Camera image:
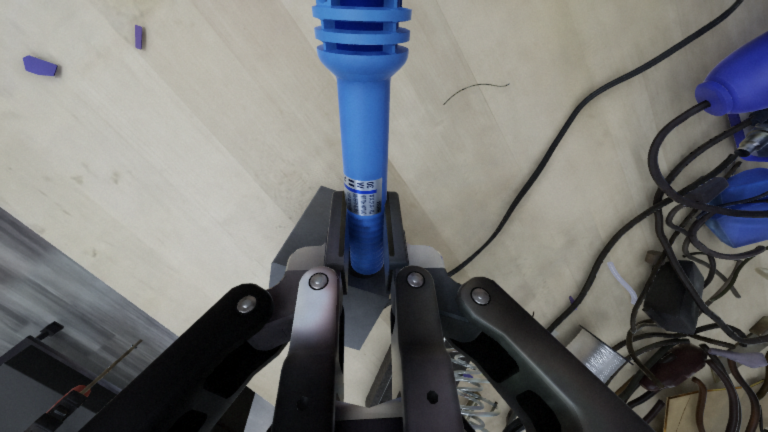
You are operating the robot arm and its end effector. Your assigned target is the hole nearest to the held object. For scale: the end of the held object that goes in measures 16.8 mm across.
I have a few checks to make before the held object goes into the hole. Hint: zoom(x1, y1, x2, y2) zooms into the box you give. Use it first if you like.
zoom(300, 160, 460, 320)
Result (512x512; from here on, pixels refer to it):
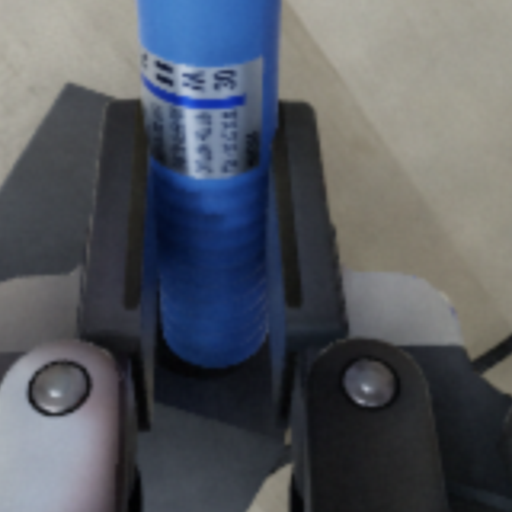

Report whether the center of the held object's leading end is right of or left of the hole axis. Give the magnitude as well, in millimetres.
3.5 mm right

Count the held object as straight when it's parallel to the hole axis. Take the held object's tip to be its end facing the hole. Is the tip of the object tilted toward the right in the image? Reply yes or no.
yes

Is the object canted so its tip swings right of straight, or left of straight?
Right

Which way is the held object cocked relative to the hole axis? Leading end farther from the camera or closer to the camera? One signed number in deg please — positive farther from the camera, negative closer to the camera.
7

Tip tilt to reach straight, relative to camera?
7° toward the camera.

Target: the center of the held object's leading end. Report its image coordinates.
(215, 325)

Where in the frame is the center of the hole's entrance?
(192, 324)

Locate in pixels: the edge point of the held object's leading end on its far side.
(229, 288)

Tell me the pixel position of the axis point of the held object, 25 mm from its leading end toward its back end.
(213, 208)

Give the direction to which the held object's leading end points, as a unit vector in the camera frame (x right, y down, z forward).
[-0.03, 0.77, 0.64]

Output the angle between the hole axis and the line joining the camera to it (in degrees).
44

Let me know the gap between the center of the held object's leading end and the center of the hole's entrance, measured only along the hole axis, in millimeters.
3.1

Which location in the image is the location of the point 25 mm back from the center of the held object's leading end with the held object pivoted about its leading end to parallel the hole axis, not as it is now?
(266, 209)

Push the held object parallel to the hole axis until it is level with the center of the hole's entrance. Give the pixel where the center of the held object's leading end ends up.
(210, 338)
